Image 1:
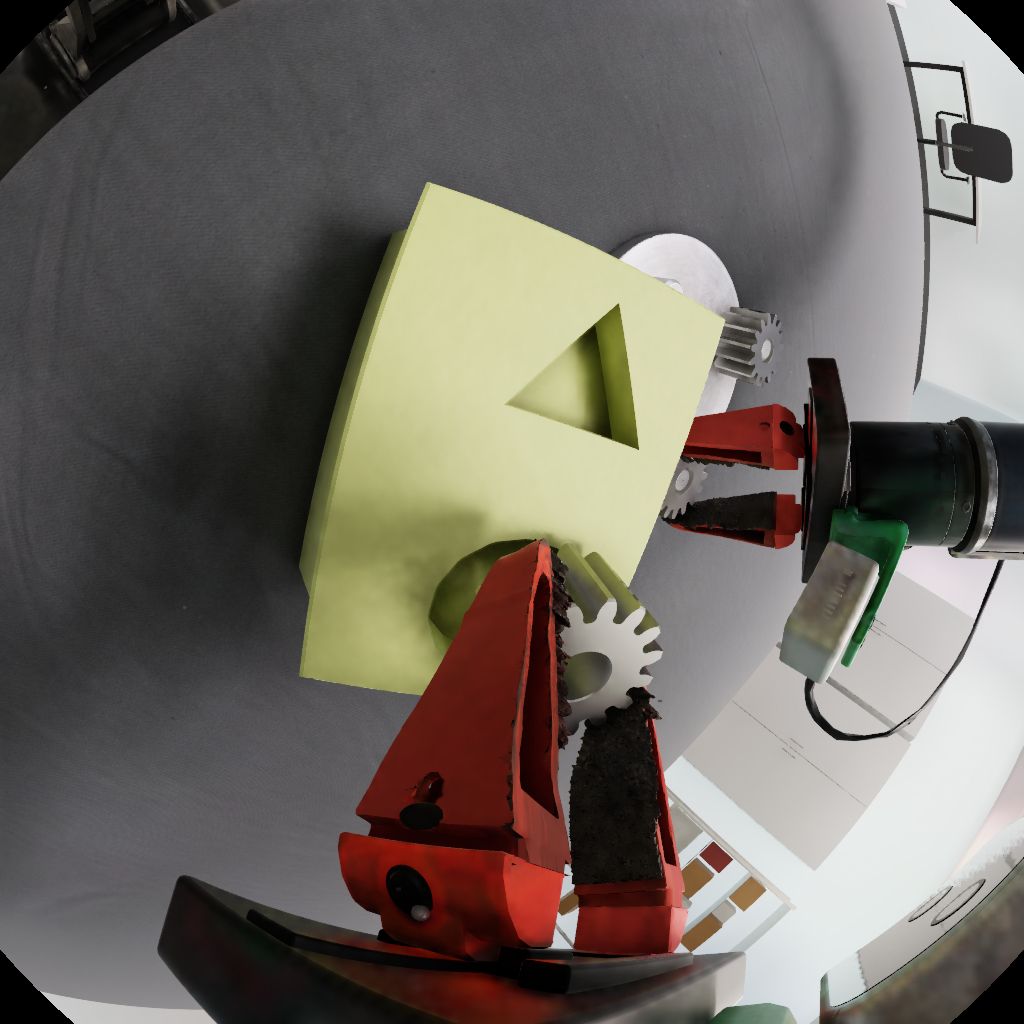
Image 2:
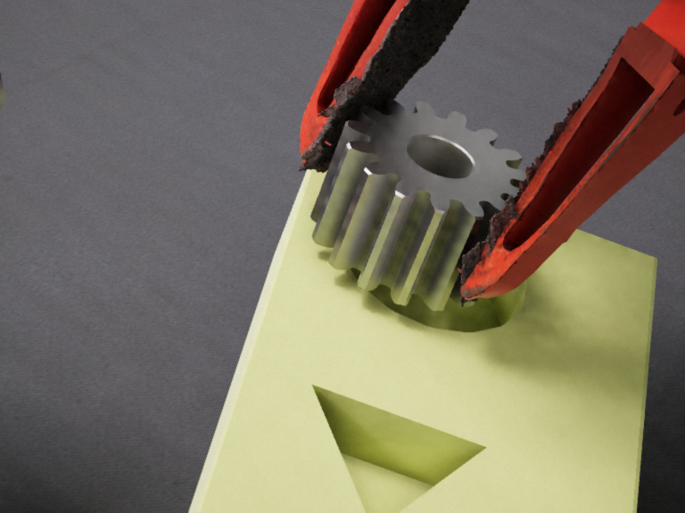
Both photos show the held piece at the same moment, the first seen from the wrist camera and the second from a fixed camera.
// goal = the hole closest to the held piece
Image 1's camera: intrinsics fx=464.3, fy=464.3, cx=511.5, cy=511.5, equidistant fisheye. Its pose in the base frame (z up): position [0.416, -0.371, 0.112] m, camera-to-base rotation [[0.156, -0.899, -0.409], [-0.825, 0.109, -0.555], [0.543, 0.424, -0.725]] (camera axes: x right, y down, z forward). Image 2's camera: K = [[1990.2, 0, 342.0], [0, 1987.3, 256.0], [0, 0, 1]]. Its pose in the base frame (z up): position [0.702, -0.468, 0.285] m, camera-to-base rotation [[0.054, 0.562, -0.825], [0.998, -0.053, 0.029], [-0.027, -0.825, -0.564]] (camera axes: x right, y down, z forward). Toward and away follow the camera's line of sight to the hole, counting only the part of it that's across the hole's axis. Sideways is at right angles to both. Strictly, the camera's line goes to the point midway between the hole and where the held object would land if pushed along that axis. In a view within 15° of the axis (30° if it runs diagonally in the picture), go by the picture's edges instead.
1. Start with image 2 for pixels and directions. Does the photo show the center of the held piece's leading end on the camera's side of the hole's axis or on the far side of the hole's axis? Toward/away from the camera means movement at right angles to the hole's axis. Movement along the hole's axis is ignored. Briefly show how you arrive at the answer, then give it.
Image 2: leading end at [402, 249], hole at [434, 261]
Image 1: leading end at [545, 613], hole at [510, 614]
Let g be the gap along the axis, d the offset away from image 2's camera, and s the offset to the right in image 2
s ≈ -7.6 mm
In image 2 it looks -0.4 mm out along the axis: 0.79 g + 0.61 d + 0.01 s = -0.4
In image 1 it looks 8.3 mm across the axis (right is positive): -0.75 d - 0.67 s = 8.3
Solving: g = 2.9 mm, d = -4.3 mm
Answer: camera's side
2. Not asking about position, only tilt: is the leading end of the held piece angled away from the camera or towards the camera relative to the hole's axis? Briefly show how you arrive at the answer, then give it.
If it were straight, the held piece would be seen about 52° from end-on
It's seen about 57° from end-on
Its back end leans 57 - 52 = 5° away from the camera, so its leading end points towards the camera
Answer: towards
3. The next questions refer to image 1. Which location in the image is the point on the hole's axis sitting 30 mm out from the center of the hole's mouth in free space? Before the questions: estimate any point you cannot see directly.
[547, 685]
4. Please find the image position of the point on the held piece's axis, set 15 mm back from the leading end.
[564, 649]
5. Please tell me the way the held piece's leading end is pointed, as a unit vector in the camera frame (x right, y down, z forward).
[-0.25, -0.40, 0.88]
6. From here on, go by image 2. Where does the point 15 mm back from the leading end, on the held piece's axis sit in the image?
[424, 194]
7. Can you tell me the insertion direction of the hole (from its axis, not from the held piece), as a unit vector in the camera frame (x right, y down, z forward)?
[-0.30, 0.72, 0.62]
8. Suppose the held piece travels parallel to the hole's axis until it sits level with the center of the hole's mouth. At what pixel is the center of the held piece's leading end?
[397, 258]
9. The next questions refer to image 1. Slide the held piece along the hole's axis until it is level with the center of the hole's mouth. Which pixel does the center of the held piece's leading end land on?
[541, 608]
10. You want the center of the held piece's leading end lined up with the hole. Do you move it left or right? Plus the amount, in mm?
8.2 mm left
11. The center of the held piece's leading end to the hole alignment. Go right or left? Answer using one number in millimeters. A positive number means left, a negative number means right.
8.2
